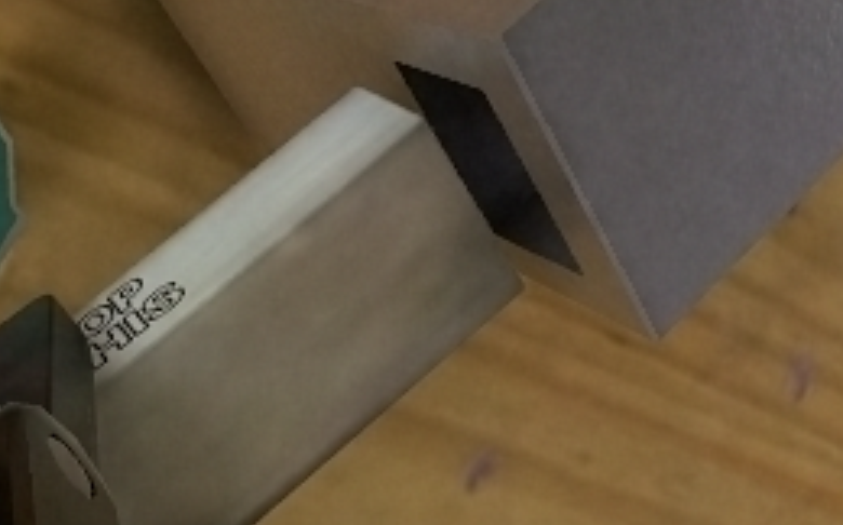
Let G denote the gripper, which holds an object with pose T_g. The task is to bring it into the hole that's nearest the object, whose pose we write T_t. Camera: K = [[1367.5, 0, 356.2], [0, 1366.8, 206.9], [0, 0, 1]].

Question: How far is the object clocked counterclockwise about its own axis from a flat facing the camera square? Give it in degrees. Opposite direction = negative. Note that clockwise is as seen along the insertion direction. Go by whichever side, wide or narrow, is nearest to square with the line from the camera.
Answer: -33

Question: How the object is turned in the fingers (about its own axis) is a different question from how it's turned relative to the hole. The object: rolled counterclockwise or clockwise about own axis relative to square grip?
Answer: Clockwise

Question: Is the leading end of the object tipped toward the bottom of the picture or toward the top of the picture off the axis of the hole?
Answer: Down

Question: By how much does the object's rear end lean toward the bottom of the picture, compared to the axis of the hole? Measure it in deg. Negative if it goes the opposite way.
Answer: -2

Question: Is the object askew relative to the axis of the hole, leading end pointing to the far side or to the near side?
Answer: Near side

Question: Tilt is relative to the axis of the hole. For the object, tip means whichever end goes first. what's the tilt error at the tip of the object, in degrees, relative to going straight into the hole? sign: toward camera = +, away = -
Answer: +4°

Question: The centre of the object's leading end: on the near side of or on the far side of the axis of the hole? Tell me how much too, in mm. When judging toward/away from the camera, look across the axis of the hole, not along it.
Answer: 5.8 mm to the far side

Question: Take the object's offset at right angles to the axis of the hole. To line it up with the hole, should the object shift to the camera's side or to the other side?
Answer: the camera's side

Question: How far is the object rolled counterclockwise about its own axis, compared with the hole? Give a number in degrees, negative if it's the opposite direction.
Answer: 2
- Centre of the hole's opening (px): [489, 168]
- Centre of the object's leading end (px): [443, 185]
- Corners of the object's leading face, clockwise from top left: [357, 82], [424, 116], [529, 289], [458, 244]
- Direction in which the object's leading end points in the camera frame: [0.76, -0.63, 0.18]
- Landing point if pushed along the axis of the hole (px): [463, 167]
